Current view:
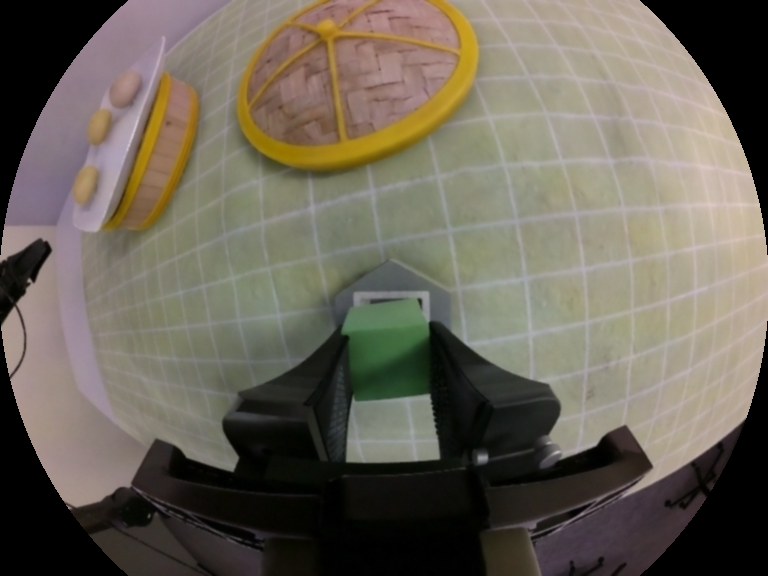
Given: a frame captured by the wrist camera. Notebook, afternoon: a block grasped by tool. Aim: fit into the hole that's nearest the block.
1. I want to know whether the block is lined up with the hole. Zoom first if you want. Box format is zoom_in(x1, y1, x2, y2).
zoom_in(320, 260, 450, 390)
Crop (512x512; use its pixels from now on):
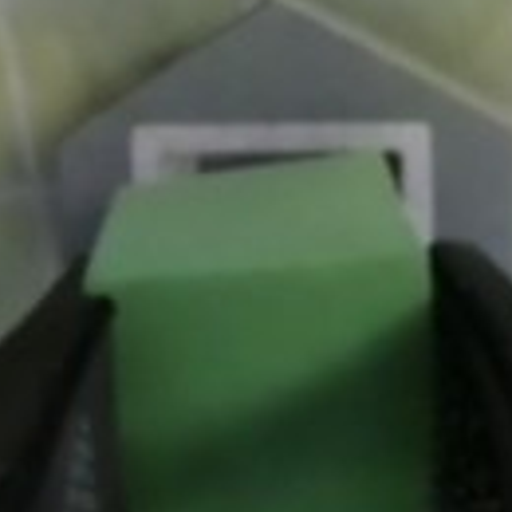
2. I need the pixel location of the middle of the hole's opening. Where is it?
[280, 271]
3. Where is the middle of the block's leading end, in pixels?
[264, 286]
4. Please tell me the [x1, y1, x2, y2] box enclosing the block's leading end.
[113, 145, 405, 411]
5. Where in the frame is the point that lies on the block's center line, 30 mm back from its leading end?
[272, 394]
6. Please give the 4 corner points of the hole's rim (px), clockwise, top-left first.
[153, 152], [403, 149], [406, 388], [166, 380]
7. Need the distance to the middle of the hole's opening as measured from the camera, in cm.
15.7 cm
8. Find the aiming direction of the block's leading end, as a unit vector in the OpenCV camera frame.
[-0.02, -0.23, 0.97]
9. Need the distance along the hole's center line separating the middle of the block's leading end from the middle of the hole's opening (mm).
16.3 mm
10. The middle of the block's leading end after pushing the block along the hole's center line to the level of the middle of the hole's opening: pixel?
[288, 258]
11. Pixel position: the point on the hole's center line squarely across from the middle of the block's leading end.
[256, 301]
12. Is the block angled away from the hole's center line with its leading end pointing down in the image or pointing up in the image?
up
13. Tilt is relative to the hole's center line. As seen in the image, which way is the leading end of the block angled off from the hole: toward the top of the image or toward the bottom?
top
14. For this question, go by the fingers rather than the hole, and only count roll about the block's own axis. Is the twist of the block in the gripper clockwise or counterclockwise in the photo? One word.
counterclockwise
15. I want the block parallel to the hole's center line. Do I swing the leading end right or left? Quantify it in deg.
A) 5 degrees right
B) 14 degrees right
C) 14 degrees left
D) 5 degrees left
B
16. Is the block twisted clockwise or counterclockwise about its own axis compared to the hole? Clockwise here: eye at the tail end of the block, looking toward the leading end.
counterclockwise
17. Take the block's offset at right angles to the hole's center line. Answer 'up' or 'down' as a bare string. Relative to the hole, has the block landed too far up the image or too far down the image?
up
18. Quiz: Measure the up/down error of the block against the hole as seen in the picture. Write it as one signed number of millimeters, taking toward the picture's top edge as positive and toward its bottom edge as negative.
+2.1 mm
